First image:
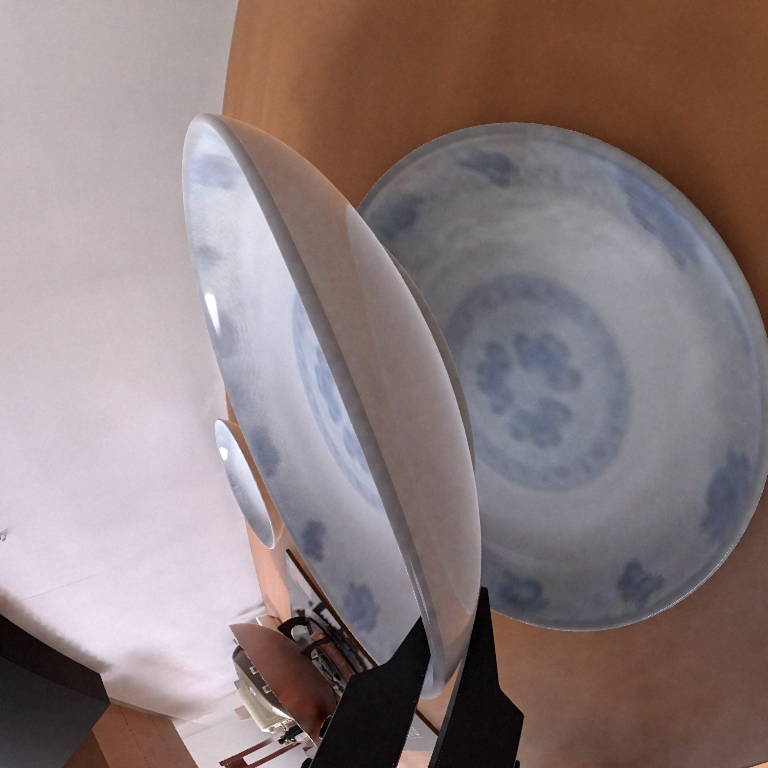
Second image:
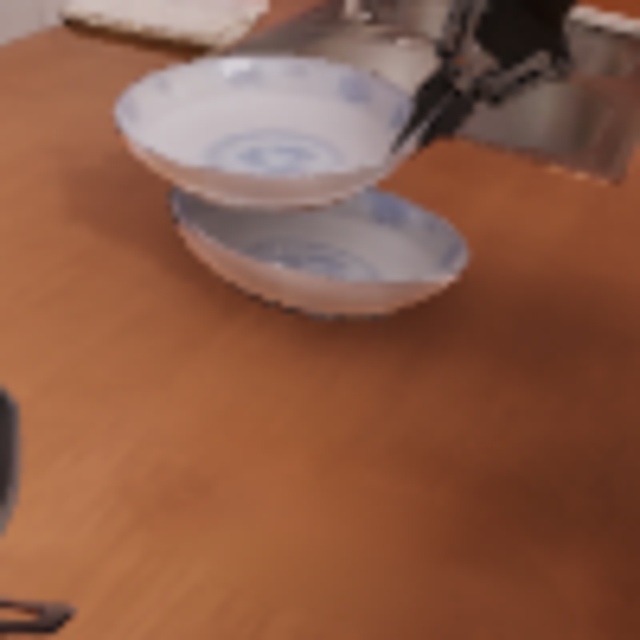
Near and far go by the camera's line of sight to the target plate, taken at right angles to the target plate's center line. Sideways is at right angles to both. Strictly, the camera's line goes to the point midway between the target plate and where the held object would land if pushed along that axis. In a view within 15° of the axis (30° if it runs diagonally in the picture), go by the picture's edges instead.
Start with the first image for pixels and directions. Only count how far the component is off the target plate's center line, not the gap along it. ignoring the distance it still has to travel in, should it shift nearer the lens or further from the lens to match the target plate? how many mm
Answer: nearer the lens, 26.9 mm
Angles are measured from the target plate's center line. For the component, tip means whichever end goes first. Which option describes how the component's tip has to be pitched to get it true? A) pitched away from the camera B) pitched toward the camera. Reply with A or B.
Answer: A
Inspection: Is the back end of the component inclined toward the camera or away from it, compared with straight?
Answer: The back end is inclined 10° away from the camera.
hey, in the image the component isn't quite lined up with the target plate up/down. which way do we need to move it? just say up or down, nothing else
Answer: down
